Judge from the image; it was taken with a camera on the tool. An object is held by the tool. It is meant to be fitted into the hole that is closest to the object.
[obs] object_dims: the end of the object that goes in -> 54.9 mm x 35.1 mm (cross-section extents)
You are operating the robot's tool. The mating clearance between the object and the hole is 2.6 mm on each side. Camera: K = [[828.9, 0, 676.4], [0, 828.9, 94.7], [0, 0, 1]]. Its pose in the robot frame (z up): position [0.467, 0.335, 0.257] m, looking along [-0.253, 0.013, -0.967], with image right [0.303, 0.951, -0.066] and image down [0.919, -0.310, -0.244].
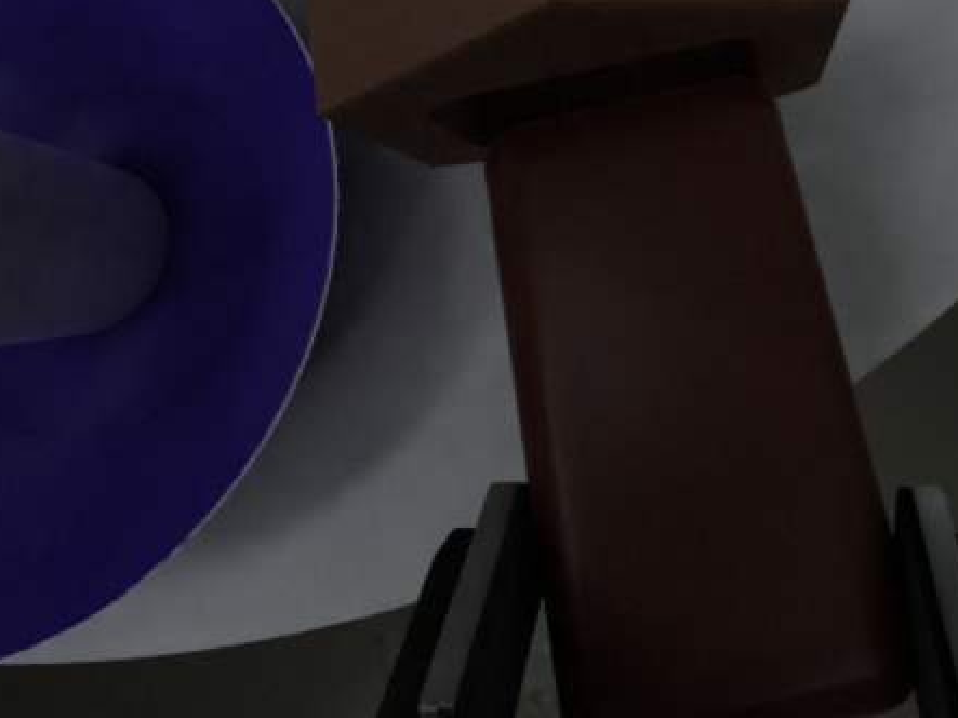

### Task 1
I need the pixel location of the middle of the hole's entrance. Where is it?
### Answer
(606, 98)

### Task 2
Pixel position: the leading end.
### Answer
(632, 117)

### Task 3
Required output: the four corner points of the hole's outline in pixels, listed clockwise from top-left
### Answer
(411, 108), (766, 31), (759, 91), (483, 151)

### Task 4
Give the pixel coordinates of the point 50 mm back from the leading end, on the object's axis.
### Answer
(685, 381)

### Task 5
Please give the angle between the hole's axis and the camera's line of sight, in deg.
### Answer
75 deg

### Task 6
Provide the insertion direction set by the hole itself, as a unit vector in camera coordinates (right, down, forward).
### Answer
[-0.20, -0.95, 0.25]

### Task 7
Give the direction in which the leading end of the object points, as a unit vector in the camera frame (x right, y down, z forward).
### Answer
[-0.20, -0.93, 0.31]

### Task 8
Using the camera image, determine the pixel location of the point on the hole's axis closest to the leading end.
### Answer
(609, 113)

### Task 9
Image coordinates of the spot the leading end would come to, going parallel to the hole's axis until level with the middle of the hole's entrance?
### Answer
(629, 102)

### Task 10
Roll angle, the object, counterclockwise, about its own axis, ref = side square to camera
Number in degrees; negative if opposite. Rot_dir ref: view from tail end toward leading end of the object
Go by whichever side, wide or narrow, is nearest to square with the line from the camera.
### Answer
+5

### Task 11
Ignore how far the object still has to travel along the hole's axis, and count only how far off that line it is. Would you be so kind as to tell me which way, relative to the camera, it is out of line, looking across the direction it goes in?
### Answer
Away from the camera

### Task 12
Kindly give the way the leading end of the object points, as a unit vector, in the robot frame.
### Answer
[-0.99, 0.10, -0.06]

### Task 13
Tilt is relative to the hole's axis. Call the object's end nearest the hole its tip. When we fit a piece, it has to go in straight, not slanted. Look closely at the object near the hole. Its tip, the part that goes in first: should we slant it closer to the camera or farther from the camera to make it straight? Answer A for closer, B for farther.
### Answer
A
